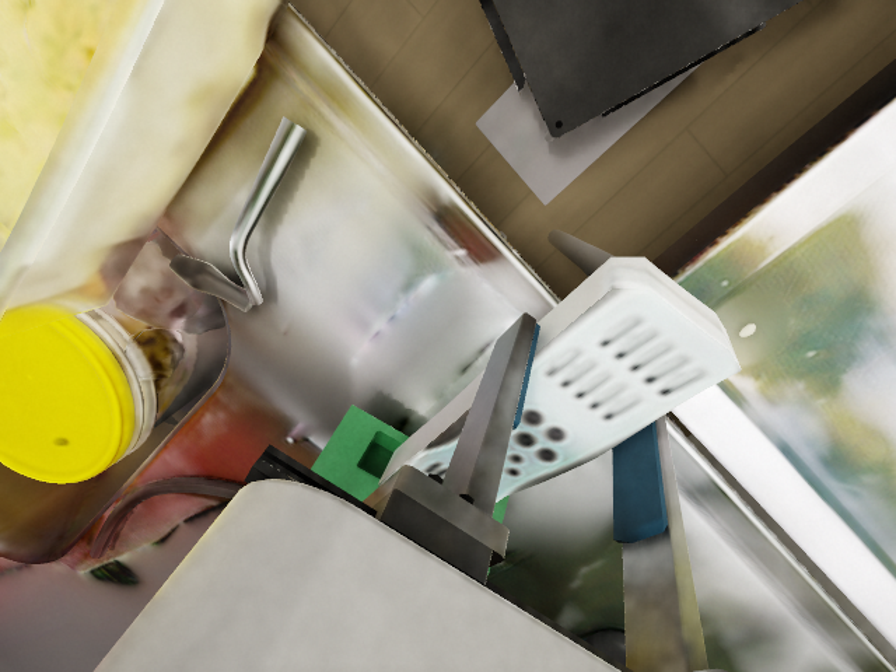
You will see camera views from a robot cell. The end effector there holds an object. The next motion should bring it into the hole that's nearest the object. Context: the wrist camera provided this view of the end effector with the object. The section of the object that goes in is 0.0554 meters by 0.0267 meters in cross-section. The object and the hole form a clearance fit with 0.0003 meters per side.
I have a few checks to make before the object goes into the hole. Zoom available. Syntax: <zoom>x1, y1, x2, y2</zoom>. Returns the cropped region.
<zoom>220, 212, 680, 672</zoom>
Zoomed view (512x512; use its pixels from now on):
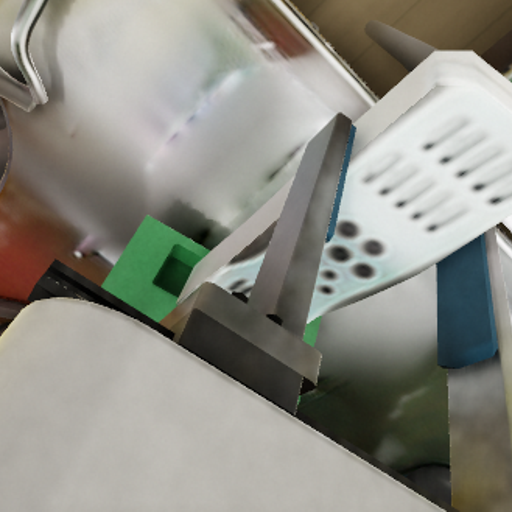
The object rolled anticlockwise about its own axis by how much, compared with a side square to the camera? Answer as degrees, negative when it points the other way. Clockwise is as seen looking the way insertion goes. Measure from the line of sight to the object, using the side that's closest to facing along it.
+31
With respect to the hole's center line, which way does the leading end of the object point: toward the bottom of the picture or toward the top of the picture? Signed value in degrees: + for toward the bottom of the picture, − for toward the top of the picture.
+6
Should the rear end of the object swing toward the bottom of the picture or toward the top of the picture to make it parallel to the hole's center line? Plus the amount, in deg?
Down, 6 degrees
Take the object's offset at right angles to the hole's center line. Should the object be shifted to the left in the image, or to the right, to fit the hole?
It should be shifted to the left.
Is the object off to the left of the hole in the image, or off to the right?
It's off to the right.
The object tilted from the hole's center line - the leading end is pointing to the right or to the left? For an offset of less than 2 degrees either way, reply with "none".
Left
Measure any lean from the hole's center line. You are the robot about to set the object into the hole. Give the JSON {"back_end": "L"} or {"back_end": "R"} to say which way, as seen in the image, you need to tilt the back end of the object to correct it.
{"back_end": "L"}
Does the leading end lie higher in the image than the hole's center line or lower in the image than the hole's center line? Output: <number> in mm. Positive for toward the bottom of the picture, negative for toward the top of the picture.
+14.0
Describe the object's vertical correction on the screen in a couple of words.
Move it up
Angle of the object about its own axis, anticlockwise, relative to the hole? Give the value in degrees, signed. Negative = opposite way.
+1
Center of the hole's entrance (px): (207, 286)
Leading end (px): (227, 311)
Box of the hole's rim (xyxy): [151, 241, 259, 334]
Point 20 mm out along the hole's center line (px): (219, 274)
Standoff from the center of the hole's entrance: 6.1 mm
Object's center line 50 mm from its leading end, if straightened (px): (265, 280)
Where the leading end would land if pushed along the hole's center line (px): (223, 314)
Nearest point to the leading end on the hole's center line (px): (211, 283)
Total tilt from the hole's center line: 11 degrees
